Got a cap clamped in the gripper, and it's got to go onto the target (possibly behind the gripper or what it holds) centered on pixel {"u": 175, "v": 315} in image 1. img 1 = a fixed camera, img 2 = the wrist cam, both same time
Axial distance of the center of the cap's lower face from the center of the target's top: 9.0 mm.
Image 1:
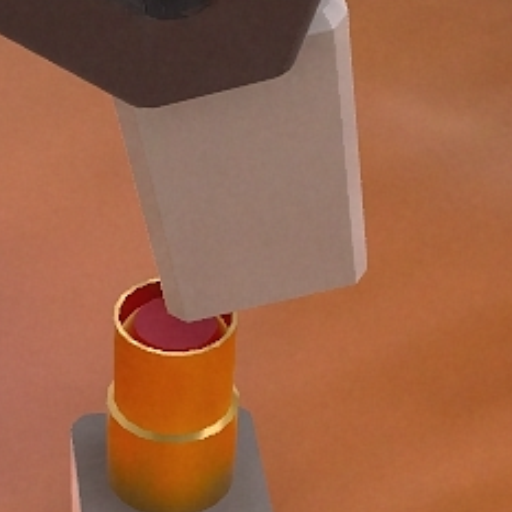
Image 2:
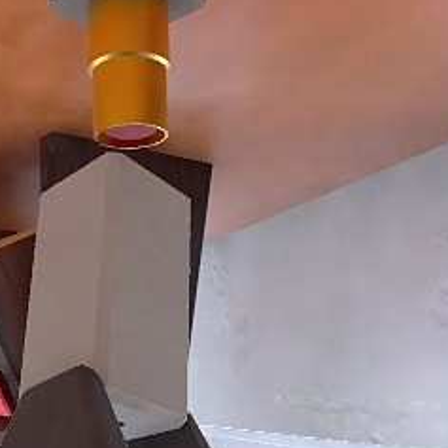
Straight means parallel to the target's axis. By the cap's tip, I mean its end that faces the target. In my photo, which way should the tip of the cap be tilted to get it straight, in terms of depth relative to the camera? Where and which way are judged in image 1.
Toward the camera
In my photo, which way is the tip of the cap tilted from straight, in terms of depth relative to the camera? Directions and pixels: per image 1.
Away from the camera
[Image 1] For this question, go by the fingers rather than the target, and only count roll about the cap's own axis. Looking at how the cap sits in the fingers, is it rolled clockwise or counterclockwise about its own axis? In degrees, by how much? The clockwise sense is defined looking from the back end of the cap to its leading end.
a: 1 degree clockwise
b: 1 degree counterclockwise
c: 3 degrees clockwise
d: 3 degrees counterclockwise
d
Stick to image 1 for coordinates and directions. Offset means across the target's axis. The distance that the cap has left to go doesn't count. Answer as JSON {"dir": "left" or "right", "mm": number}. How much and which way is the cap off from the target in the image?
{"dir": "right", "mm": 7.5}
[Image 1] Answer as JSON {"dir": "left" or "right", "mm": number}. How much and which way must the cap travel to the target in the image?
{"dir": "left", "mm": 7.5}
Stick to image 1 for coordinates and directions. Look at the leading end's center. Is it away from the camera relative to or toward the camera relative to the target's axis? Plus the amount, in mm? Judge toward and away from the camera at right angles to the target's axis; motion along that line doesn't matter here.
away, 5.8 mm
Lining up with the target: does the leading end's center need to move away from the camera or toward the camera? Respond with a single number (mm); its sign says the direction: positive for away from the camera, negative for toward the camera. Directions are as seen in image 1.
-5.8
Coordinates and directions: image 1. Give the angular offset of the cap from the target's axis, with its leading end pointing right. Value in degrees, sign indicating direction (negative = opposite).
+8
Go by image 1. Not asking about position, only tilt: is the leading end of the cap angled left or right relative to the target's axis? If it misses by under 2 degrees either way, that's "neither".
right
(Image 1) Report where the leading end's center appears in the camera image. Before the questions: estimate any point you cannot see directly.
(250, 219)
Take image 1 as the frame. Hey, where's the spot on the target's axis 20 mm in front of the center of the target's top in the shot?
(180, 163)
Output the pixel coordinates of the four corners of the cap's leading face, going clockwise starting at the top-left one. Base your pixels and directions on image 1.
(134, 161), (325, 119), (371, 280), (171, 326)
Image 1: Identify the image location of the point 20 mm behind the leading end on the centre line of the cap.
(231, 109)
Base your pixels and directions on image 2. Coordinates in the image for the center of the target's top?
(130, 136)
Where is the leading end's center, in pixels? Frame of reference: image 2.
(115, 200)
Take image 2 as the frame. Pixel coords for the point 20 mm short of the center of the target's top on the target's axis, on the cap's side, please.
(134, 249)
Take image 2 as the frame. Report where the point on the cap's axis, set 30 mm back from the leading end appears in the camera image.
(106, 346)
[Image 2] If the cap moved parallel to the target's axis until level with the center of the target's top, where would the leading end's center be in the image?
(113, 153)
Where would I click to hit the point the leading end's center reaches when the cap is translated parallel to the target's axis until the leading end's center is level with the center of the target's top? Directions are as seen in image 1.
(246, 284)
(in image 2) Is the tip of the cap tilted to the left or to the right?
The tip is tilted to the right.
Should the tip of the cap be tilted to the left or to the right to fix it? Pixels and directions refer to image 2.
The tip should be tilted to the left.
